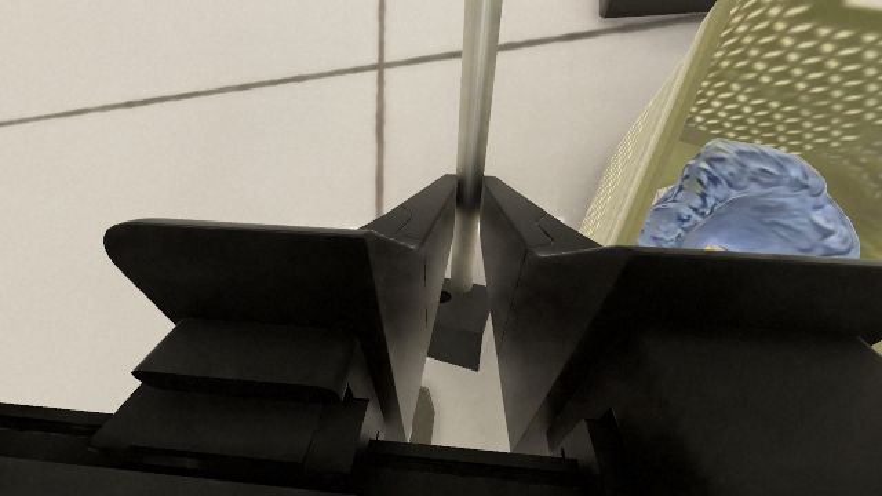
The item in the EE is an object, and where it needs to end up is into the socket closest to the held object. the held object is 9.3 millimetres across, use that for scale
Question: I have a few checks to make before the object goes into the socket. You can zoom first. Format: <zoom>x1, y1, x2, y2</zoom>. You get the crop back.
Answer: <zoom>390, 200, 530, 340</zoom>
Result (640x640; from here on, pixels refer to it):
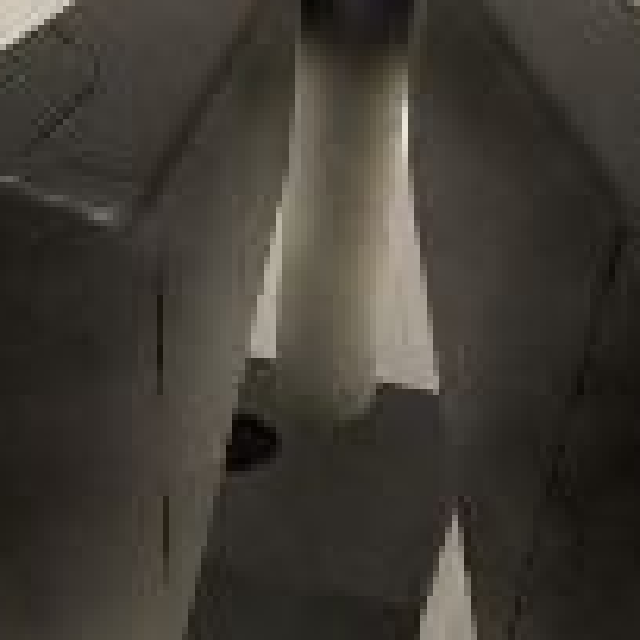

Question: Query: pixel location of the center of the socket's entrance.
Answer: (226, 439)

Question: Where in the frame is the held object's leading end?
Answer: (322, 398)

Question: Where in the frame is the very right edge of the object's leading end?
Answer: (372, 401)

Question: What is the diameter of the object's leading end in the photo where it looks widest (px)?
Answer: 98 px

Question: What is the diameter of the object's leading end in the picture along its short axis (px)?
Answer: 64 px

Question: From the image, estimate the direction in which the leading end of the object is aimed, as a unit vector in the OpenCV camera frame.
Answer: [-0.02, 0.85, 0.53]

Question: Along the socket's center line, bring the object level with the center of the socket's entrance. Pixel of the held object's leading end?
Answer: (319, 447)

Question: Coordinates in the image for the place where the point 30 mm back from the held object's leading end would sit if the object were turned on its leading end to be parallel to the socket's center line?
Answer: (344, 93)

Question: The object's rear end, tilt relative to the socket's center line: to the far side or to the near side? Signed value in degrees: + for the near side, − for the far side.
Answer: +10

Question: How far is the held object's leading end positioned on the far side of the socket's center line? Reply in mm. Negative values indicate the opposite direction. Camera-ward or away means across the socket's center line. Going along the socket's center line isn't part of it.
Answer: -0.2
